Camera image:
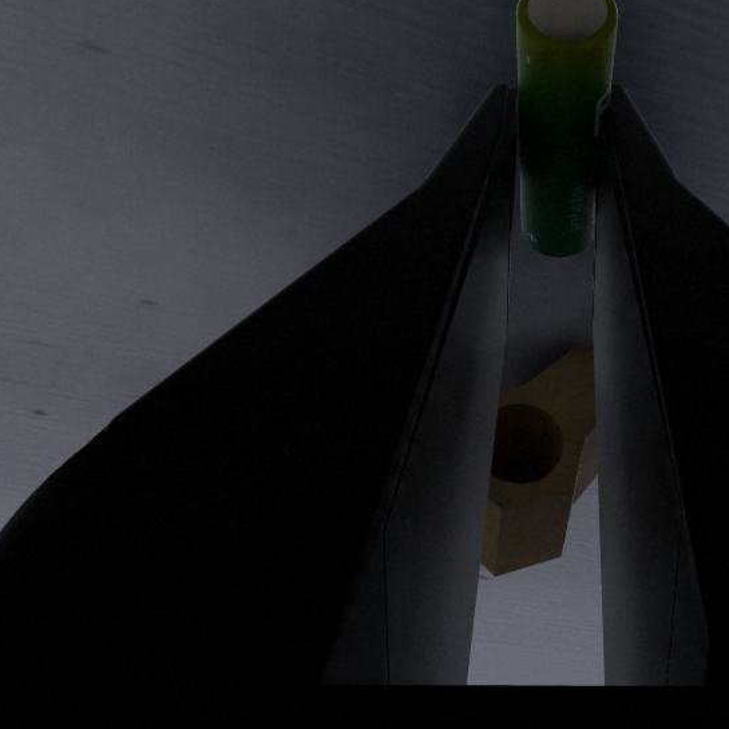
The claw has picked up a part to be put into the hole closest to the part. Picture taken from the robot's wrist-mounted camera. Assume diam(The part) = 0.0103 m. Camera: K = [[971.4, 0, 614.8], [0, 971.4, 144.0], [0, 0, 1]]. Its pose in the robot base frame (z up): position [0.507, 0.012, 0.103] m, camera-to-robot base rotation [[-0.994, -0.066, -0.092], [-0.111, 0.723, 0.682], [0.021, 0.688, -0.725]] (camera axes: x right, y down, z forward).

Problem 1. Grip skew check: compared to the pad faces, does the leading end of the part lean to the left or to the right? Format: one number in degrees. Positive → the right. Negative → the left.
0
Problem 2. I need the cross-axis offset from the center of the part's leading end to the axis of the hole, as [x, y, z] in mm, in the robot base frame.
[2.5, 0.0, 6.5]
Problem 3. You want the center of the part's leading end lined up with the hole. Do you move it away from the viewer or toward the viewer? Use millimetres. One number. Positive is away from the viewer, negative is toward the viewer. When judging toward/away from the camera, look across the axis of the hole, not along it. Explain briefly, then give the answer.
Leading end at (559, 230), hole at (520, 442)
Gap along the axis ≈ 45.4 mm
Pushed straight in, it lands at (536, 407)
Its miss has a component of 36.0 px away from the viewer
Scale that way ≈ 5.39 px/mm
Offset = 36.0 / 5.39 = 6.7 mm
=> -6.7
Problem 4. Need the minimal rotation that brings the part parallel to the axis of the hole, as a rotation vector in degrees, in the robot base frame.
[12, 0, -3]
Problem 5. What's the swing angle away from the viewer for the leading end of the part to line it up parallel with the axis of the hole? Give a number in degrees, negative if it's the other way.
-12
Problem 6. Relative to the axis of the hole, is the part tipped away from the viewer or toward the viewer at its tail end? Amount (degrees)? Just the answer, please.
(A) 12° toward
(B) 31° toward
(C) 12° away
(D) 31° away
A
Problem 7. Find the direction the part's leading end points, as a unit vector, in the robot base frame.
[-0.05, 0.98, -0.20]
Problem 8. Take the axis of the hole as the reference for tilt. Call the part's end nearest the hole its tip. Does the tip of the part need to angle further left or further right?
Further left
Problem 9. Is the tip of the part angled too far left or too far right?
Too far right
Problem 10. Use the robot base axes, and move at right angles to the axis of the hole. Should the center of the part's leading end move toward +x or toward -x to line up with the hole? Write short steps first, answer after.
Move to the right ≈ -2.1 mm, along [-1.00, 0.01, 0.06]
Move away from the viewer ≈ -6.7 mm, along [-0.06, 0.00, -1.00]
x: -2.1 × -1.0 + -6.7 × -0.06 = 2.5 mm
=> +x
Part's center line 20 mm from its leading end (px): (562, 147)
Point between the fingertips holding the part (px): (560, 184)
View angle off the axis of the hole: 30°
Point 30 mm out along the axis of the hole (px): (531, 334)
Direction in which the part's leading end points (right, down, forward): [-0.07, 0.57, 0.82]
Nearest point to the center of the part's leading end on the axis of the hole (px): (539, 266)
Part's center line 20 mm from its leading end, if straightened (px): (572, 123)
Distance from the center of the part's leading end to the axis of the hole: 7.0 mm
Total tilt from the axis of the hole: 12°
